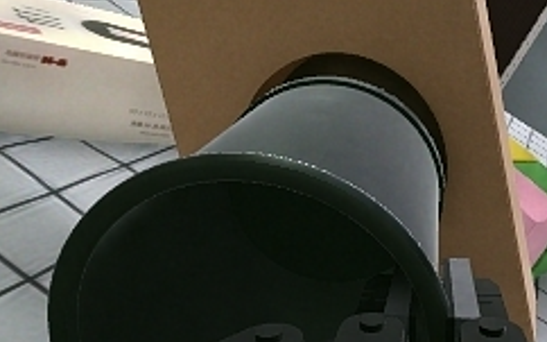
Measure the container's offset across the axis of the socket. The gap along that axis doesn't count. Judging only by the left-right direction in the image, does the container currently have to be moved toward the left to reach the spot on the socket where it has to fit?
Yes

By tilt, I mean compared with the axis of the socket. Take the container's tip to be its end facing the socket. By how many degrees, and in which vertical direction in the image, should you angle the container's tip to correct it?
4° down

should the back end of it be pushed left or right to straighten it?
left

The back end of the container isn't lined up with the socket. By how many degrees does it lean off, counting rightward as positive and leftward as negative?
+9°

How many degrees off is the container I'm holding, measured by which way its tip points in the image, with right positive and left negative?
-9°

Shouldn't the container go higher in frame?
Yes

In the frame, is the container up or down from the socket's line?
It's down from the line in the frame.

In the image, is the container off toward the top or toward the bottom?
Bottom
